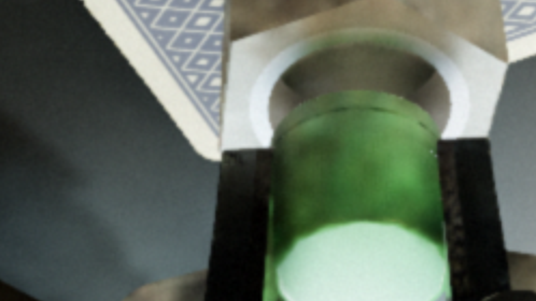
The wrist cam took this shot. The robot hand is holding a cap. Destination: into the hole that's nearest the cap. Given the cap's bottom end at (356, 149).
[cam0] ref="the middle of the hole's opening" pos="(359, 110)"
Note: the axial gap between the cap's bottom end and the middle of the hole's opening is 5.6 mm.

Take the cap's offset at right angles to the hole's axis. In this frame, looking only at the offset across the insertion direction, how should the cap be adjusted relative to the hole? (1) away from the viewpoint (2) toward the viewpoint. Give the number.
2

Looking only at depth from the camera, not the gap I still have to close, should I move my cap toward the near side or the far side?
Toward the near side.

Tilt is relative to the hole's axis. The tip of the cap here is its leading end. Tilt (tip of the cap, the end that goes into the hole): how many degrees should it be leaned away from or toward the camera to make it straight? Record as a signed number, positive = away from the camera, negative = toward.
1.9°

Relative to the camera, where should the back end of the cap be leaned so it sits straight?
Toward the camera

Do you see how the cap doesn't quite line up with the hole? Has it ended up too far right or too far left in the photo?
It's ended up too far left.

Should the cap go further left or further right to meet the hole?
right

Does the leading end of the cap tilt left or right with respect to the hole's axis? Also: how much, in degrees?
right, 0.1°

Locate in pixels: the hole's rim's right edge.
(451, 105)

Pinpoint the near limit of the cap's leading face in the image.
(353, 88)

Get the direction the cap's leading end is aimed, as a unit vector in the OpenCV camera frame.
[-0.02, -0.76, 0.65]

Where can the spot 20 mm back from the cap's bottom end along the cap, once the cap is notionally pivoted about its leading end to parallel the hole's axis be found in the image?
(361, 256)

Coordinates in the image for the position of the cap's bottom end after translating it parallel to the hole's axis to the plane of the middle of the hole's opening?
(355, 122)
